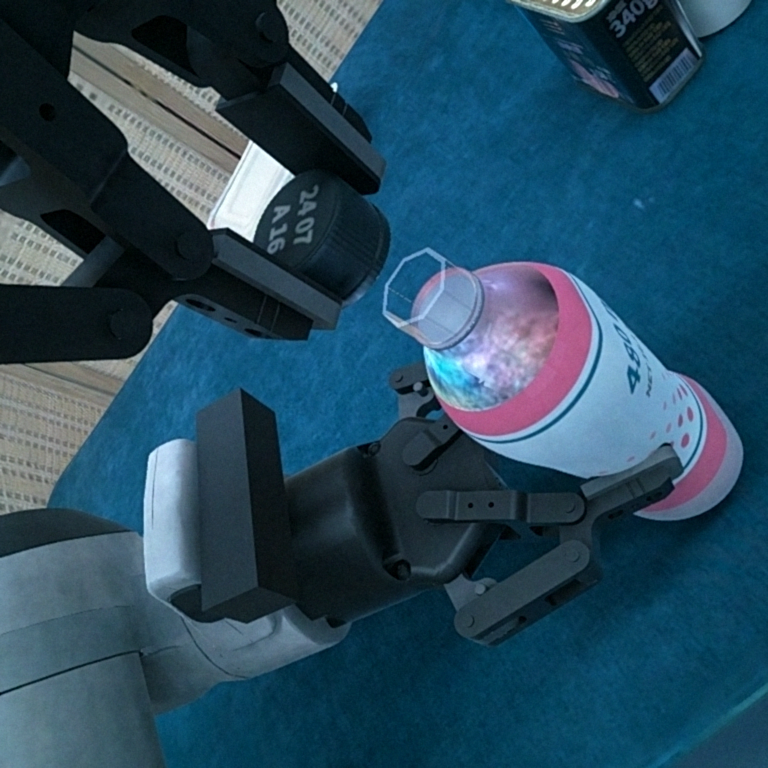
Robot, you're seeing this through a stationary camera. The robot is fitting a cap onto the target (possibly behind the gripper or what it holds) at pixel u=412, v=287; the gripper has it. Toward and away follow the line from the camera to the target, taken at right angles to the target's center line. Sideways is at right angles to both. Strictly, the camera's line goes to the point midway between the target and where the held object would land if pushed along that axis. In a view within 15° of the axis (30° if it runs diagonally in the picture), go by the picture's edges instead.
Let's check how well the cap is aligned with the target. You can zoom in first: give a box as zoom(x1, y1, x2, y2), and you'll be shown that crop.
zoom(190, 140, 510, 460)
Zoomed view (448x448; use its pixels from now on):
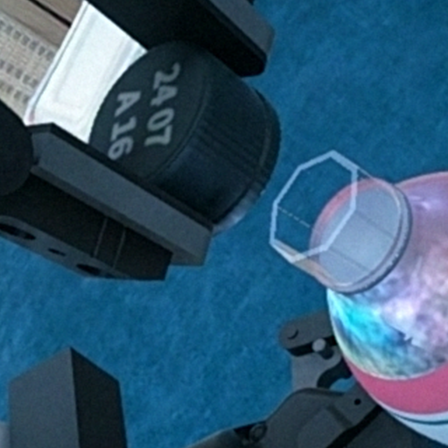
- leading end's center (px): (214, 166)
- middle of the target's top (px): (311, 206)
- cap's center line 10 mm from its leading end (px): (177, 139)
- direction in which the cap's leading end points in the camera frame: [0.60, 0.33, 0.73]
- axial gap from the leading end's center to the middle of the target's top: 30.0 mm
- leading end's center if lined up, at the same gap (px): (207, 139)

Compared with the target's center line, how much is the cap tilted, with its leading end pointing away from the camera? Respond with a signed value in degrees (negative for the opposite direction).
6

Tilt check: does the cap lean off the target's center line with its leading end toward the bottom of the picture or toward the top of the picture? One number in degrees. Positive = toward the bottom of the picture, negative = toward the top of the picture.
3

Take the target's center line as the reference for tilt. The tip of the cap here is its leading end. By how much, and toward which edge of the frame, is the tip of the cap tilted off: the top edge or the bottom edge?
3° toward the bottom edge

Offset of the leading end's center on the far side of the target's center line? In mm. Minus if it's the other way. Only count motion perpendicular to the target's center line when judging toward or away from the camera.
-7.0
